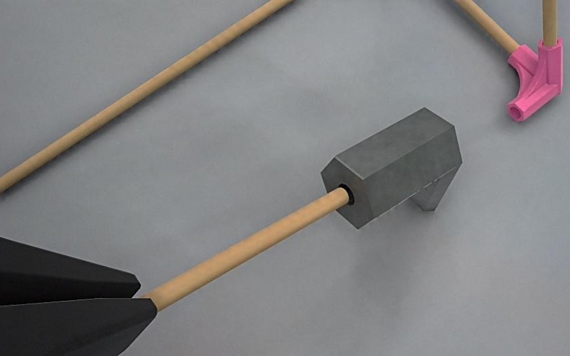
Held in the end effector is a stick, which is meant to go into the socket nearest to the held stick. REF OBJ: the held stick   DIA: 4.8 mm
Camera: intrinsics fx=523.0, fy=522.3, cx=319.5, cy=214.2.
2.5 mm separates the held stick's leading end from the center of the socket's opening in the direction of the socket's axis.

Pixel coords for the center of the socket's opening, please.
(346, 194)
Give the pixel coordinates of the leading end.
(343, 195)
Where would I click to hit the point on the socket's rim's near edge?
(351, 191)
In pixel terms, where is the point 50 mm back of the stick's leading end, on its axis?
(182, 285)
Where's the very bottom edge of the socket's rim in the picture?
(352, 205)
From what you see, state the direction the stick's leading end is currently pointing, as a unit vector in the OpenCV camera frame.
[0.74, -0.42, 0.53]
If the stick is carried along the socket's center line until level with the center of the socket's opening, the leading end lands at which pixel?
(350, 191)
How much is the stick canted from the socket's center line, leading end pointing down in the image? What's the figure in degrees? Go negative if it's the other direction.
1.1
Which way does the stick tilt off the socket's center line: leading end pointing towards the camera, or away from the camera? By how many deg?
Away, 6.0°
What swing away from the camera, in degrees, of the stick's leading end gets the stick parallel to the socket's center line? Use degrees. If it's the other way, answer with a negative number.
-6.0
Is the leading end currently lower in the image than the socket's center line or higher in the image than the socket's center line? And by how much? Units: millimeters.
0 mm
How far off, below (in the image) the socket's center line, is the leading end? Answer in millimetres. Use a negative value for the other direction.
0
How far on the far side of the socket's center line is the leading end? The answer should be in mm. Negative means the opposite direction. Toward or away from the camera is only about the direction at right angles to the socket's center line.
-3
